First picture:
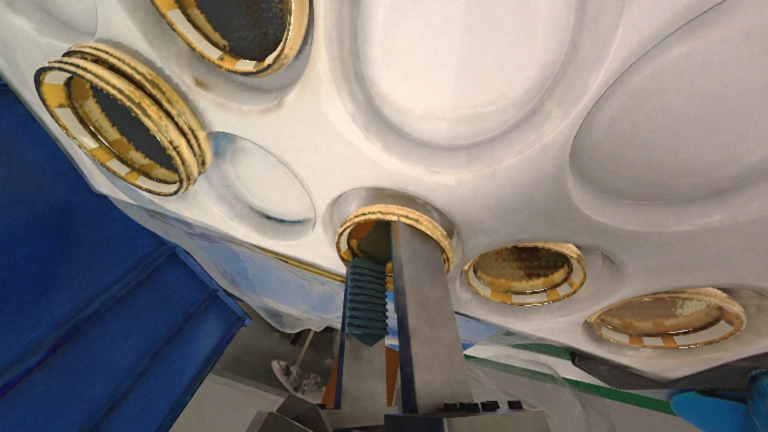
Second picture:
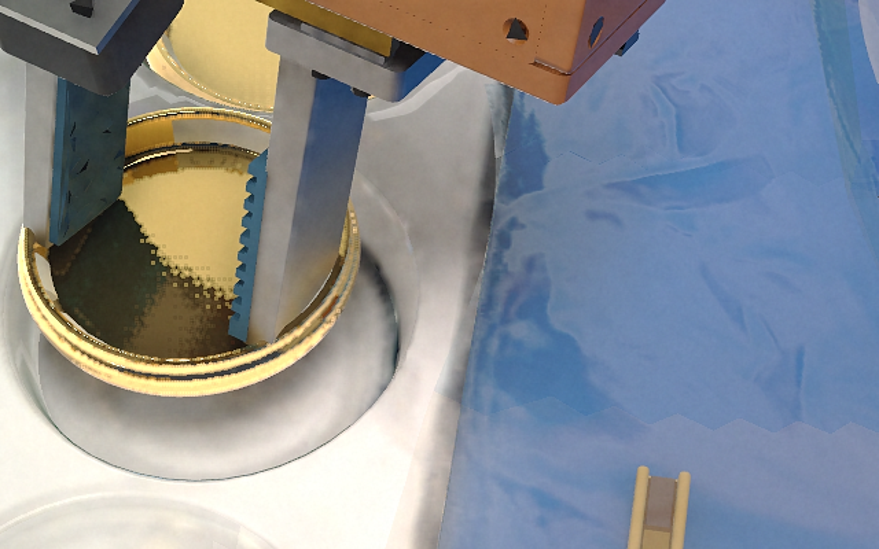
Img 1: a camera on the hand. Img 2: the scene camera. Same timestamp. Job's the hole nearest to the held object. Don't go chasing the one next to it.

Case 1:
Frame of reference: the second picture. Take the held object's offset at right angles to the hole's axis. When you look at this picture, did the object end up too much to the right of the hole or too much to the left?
left
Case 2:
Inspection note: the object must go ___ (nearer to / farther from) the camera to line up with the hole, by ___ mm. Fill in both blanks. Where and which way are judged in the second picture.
Nearer to, 4.9 mm
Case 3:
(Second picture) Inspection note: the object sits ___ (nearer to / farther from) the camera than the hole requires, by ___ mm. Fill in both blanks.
Farther from, 4.9 mm
